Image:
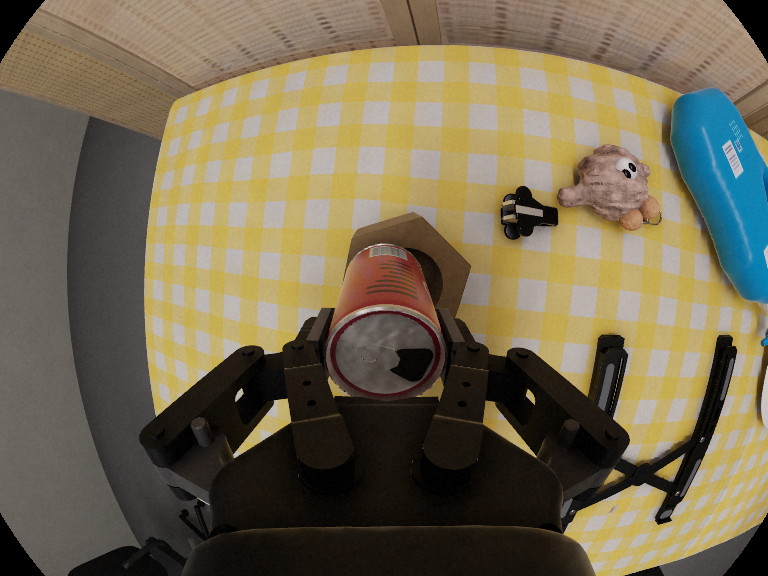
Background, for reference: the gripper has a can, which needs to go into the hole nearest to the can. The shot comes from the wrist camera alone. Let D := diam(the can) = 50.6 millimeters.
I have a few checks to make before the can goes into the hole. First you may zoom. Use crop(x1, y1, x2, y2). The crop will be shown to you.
crop(300, 160, 510, 370)
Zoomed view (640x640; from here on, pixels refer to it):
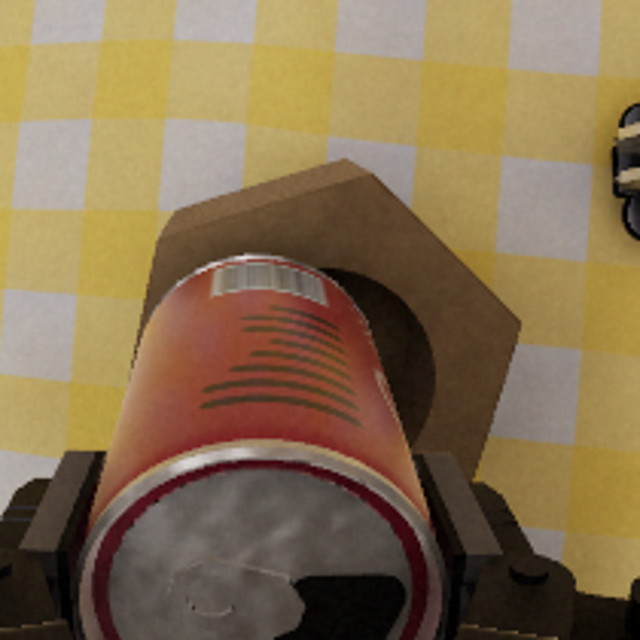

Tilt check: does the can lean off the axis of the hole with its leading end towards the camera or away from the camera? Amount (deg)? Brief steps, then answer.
If it were straight, the can would be seen about 16° from end-on
It's seen about 23° from end-on
Its tail end leans 23 - 16 = 7° away from the camera, so its leading end points towards the camera
Answer: towards, 7°

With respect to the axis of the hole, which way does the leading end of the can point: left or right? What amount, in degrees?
right, 2°

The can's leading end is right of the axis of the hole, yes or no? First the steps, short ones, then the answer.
Leading end at (257, 366), hole at (319, 384)
Gap along the axis ≈ 6.2 mm
Pushed straight in, it lands at (256, 358)
Its miss has a component of 57.8 px left
Scale that way ≈ 4.52 px/mm
Offset = 57.8 / 4.52 = 12.8 mm
Answer: no

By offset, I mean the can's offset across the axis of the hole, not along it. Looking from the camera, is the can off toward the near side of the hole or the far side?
Near side

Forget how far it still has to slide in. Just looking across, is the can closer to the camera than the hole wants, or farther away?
closer

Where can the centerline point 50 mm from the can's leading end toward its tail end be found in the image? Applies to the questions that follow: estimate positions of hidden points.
(258, 483)

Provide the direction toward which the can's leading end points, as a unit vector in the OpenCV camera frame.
[0.00, -0.41, 0.91]

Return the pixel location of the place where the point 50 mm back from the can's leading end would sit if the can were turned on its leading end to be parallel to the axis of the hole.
(261, 451)

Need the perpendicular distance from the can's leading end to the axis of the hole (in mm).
15.2 mm
